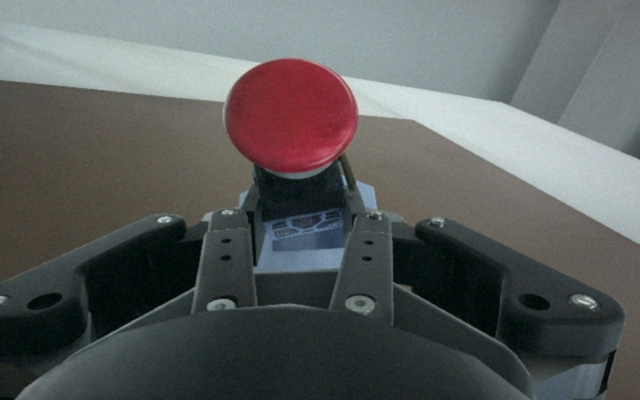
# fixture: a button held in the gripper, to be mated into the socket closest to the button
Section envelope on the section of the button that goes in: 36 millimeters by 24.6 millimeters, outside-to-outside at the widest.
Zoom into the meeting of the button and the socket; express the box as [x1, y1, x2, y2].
[200, 0, 570, 370]
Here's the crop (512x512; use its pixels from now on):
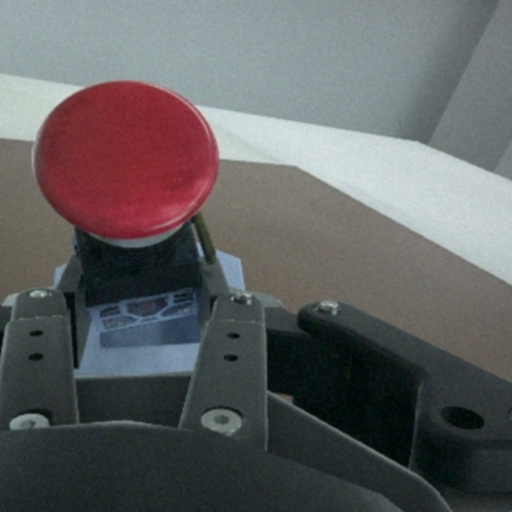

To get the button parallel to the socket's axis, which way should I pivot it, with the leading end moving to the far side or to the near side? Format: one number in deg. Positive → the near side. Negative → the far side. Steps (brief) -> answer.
If it were straight, the button would be seen about 33° from end-on
It's seen about 23° from end-on
Its rear end leans 33 - 23 = 10° to the near side, so its leading end points to the far side
Answer: 10

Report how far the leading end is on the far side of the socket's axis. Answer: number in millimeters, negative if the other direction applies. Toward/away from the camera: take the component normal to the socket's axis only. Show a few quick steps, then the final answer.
Leading end at (142, 294), socket at (148, 309)
Gap along the axis ≈ 15.1 mm
Pushed straight in, it lands at (145, 317)
Its miss has a component of 7.7 px to the near side
Scale that way ≈ 2.35 px/mm
Offset = 7.7 / 2.35 = 3.3 mm
Answer: -3.3

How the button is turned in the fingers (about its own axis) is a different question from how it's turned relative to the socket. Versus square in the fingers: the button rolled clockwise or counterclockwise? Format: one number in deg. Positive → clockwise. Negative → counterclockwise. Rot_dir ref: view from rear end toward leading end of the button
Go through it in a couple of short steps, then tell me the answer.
Across its leading end, its midline runs from (91, 304) to (192, 284)
Square in the fingers, that would run from (90, 296) to (193, 293)
So it's rolled about 10° counterclockwise
Answer: -10

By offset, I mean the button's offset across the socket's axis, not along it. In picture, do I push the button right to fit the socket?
Yes

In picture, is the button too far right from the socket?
No

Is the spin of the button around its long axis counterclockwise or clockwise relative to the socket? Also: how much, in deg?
Counterclockwise, 9°

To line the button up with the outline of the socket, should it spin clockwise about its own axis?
Yes

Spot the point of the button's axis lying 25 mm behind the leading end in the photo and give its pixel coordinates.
(137, 261)

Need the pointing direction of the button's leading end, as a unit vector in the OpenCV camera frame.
[0.02, 0.42, 0.91]
